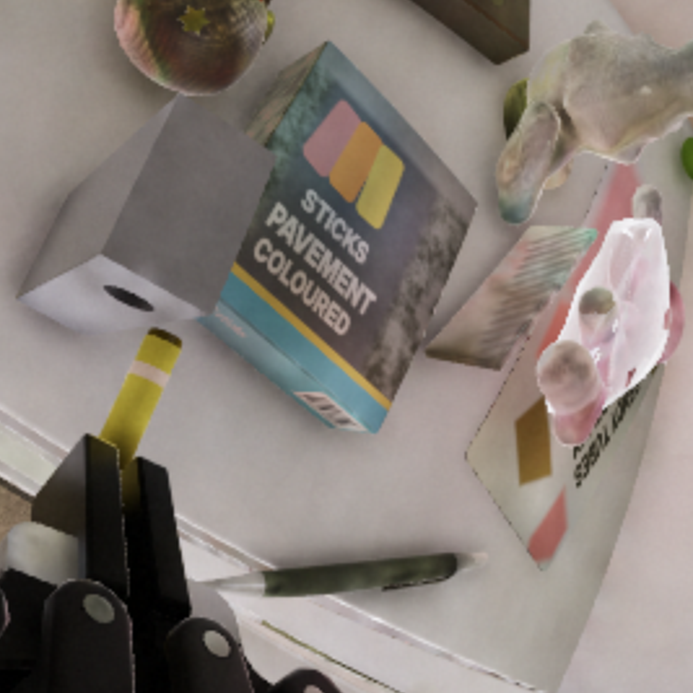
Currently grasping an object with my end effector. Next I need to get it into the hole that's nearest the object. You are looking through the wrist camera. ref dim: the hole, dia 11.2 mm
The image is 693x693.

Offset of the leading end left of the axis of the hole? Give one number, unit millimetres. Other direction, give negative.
-10.0
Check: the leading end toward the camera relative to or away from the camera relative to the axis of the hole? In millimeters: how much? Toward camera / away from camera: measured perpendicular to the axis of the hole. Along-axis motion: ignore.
2.8 mm away
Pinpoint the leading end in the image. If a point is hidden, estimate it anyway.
[166, 334]
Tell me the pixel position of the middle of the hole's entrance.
[128, 298]
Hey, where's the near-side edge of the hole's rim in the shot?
[130, 292]
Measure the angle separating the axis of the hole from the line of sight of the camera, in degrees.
76
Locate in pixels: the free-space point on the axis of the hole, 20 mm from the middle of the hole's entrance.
[87, 389]
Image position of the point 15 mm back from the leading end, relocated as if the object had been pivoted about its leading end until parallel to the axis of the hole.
[137, 401]
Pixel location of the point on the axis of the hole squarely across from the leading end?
[122, 311]
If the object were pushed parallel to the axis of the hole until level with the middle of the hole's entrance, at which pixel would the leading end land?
[172, 321]
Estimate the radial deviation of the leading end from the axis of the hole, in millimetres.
10.3
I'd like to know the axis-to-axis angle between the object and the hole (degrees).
0
